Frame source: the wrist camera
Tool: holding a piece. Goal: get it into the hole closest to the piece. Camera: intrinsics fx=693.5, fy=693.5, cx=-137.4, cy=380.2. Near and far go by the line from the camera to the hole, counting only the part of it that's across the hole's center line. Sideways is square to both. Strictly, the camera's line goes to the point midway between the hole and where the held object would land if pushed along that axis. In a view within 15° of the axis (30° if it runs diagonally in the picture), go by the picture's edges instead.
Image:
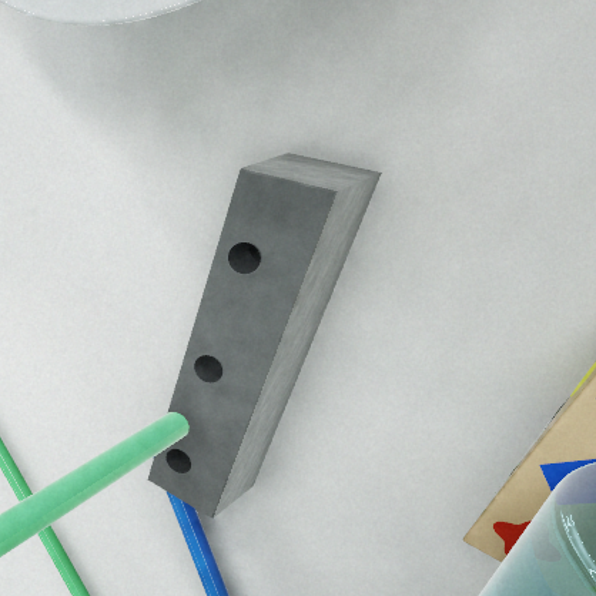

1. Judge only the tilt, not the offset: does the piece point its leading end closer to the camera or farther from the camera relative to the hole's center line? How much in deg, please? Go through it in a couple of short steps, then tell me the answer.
Leading end at (175, 425)
50 mm back along its center line: (74, 488)
If it were straight, that would be at (64, 495)
The difference has a component of 12.1 px closer to the camera
At about 2.66 px/mm, that's 12.1 / 2.66 = 4.5 mm
Its tail end leans asin(4.5 / 50) = 5° that way, so its leading end points farther from the camera
Answer: 5 degrees farther
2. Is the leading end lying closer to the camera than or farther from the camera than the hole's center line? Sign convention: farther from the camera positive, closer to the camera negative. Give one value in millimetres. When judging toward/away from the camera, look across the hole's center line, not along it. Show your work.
Leading end at (175, 425), hole at (208, 369)
Gap along the axis ≈ 33.9 mm
Pushed straight in, it lands at (235, 386)
Its miss has a component of 10.9 px closer to the camera
Scale that way ≈ 2.79 px/mm
Offset = 10.9 / 2.79 = 3.9 mm
Answer: -3.9
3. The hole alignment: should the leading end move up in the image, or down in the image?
up
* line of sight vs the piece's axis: 34 degrees
